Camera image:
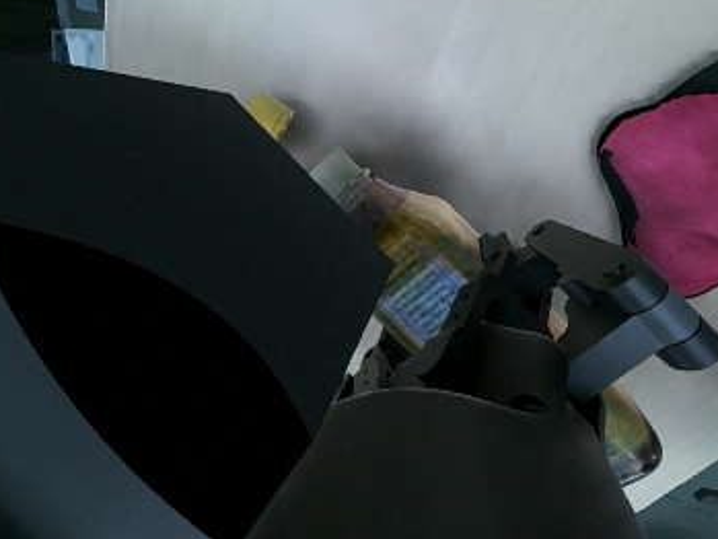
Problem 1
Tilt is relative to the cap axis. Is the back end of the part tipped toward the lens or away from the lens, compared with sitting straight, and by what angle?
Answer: Toward the lens, 16°
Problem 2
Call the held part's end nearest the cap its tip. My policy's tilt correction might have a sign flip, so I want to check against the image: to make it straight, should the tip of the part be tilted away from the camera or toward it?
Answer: The tip should be tilted toward the camera.
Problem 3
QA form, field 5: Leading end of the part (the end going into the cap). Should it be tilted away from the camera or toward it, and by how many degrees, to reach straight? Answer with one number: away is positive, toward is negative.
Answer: -16°
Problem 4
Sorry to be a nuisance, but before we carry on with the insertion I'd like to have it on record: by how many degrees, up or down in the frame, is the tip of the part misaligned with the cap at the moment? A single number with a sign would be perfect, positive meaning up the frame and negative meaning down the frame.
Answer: +14°
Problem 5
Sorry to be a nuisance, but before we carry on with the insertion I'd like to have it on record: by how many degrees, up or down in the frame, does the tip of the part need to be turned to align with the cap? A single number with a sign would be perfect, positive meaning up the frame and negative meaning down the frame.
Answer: -14°
